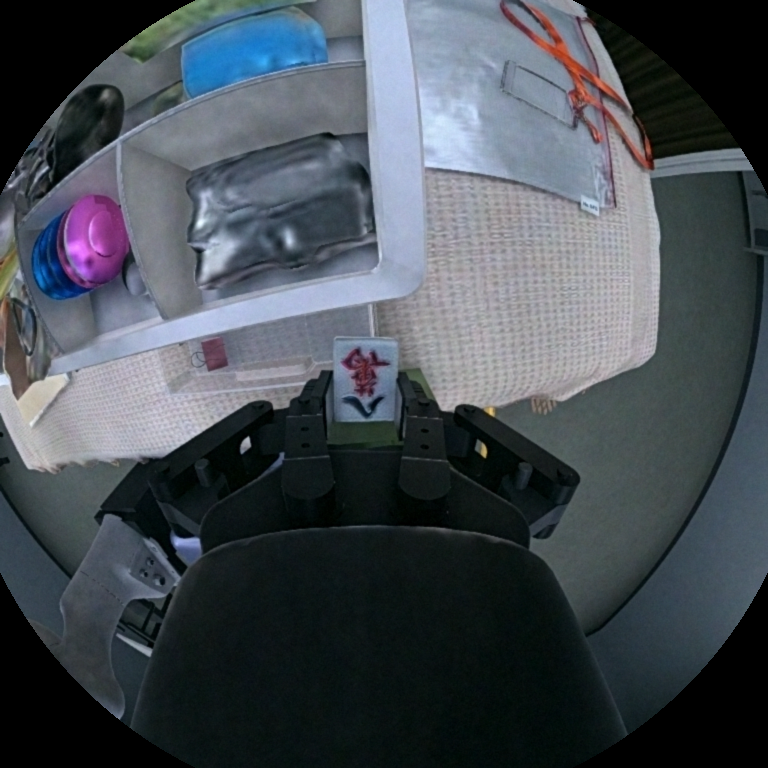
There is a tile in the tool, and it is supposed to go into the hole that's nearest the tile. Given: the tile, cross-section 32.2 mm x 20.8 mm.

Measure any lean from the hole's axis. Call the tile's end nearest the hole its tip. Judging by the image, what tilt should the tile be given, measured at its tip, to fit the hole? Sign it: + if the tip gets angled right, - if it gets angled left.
8°
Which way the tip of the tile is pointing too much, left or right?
It points too much to the left.
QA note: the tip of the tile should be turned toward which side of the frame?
Right
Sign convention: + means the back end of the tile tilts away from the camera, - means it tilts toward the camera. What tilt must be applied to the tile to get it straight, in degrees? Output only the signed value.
-11
